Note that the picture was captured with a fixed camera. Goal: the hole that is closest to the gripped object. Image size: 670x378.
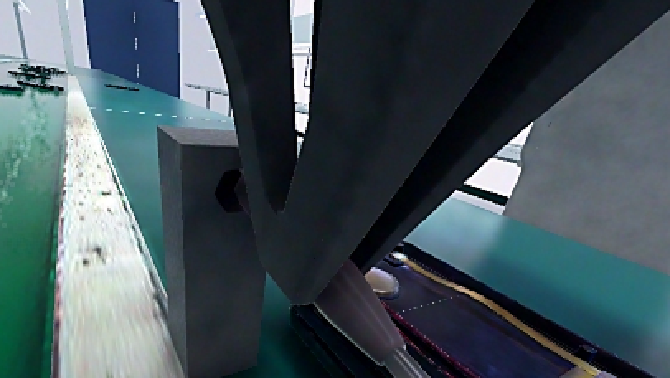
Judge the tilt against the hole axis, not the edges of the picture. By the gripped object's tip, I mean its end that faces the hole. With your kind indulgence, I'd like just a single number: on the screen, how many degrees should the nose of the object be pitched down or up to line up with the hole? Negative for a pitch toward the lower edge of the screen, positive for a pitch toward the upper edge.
-10°
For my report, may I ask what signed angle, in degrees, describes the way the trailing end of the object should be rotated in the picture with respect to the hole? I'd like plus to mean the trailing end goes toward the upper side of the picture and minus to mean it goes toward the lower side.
+10°
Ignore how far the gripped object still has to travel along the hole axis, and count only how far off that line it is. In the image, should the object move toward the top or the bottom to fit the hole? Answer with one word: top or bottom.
bottom
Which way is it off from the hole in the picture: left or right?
Right
